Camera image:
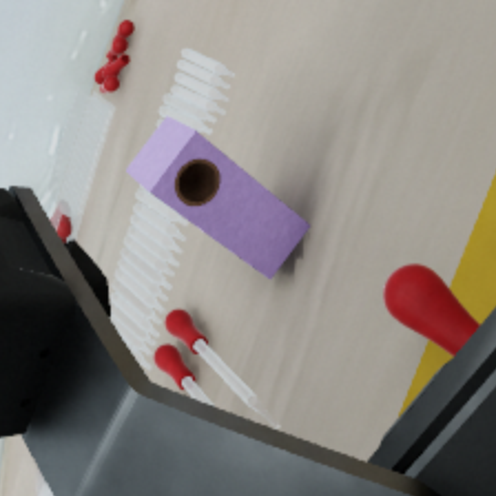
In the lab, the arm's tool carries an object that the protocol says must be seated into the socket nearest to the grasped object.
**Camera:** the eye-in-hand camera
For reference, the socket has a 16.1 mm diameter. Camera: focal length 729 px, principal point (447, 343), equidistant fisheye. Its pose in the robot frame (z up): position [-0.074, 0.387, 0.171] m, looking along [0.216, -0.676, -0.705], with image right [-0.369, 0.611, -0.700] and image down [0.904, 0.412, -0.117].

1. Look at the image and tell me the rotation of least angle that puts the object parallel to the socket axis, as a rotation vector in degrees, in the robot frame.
[34, 0, 18]
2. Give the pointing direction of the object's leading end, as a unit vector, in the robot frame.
[-0.30, -0.78, 0.55]
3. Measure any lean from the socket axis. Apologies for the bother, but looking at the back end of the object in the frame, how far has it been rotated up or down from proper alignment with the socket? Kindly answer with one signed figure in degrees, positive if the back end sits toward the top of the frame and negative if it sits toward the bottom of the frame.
-31°
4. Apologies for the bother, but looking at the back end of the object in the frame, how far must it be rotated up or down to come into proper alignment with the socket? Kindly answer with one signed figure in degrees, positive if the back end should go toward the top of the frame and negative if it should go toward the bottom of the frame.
+31°
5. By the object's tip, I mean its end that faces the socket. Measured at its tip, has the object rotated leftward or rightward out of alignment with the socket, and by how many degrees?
Leftward, 20°
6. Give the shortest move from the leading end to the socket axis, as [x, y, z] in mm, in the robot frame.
[8.3, 0.0, 2.7]
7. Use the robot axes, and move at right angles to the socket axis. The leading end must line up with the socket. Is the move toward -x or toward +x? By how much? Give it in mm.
8.3 mm +x
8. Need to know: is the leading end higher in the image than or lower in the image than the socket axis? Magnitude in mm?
6.1 mm higher
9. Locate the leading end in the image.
(391, 274)
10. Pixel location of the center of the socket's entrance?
(197, 182)
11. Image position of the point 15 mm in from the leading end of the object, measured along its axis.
(435, 313)
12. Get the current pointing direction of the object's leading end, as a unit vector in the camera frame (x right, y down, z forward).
[-0.75, -0.65, 0.08]
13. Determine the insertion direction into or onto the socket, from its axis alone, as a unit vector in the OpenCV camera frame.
[-0.61, -0.41, 0.68]
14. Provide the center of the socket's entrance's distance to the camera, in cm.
29.2 cm
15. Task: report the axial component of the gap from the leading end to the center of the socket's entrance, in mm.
128.0
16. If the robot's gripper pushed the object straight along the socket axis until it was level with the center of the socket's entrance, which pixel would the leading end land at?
(210, 164)
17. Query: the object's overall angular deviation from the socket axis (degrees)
38
